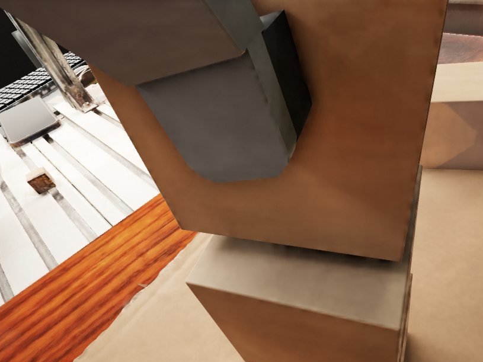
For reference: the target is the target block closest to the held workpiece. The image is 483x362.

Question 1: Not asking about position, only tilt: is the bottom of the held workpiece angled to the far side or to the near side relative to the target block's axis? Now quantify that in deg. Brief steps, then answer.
Bottom at (307, 174)
30 mm back along its center line: (296, 80)
If it were straight, that would be at (288, 81)
The difference has a component of 0.9 px to the near side
At about 1.74 px/mm, that's 0.9 / 1.74 = 0.5 mm
Its upper end leans asin(0.5 / 30) = 1° that way, so its bottom points to the far side
=> 1° to the far side
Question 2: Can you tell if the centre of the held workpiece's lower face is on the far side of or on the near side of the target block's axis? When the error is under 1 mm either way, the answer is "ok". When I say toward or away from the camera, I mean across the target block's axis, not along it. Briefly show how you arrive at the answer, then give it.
Bottom at (307, 174), target block at (311, 219)
Gap along the axis ≈ 6.6 mm
Pushed straight on, it lands at (310, 189)
Its miss has a component of 28.7 px to the far side
Scale that way ≈ 2.18 px/mm
Offset = 28.7 / 2.18 = 13.2 mm
=> Far side
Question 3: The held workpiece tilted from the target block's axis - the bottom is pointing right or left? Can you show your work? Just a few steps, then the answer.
Bottom at (307, 174)
30 mm back along its center line: (296, 80)
If it were straight, that would be at (288, 81)
The difference has a component of 7.1 px right
At about 4.03 px/mm, that's 7.1 / 4.03 = 1.8 mm
Its upper end leans asin(1.8 / 30) = 3° that way, so its bottom points left
=> Left
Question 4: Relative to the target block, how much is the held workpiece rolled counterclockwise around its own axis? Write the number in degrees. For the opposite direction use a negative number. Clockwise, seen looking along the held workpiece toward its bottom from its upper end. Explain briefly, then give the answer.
Across its bottom, its midline runs from (221, 167) to (409, 182)
Matched to the target block, that would run from (222, 164) to (409, 185)
So it's rolled about 2° counterclockwise
=> 2
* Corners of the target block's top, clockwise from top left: (259, 155), (424, 162), (401, 331), (181, 283)
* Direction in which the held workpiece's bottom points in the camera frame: [0.14, 0.66, 0.74]
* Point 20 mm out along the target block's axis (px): (299, 166)
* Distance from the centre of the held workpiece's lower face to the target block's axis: 13.3 mm
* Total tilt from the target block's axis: 4°
